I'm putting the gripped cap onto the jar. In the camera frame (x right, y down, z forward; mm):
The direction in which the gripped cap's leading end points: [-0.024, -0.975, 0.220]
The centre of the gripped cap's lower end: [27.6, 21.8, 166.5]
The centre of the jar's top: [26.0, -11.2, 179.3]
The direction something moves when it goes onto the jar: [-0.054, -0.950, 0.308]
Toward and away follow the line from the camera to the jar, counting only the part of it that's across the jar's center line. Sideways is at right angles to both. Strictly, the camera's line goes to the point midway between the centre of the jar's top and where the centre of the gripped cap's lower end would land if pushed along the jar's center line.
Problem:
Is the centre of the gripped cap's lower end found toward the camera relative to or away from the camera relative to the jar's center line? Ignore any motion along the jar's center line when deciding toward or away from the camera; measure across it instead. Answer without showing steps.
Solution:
Toward
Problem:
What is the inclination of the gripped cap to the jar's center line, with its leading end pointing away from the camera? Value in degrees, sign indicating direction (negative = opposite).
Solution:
-5
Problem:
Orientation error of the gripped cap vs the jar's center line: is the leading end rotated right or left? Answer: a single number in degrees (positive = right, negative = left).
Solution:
3
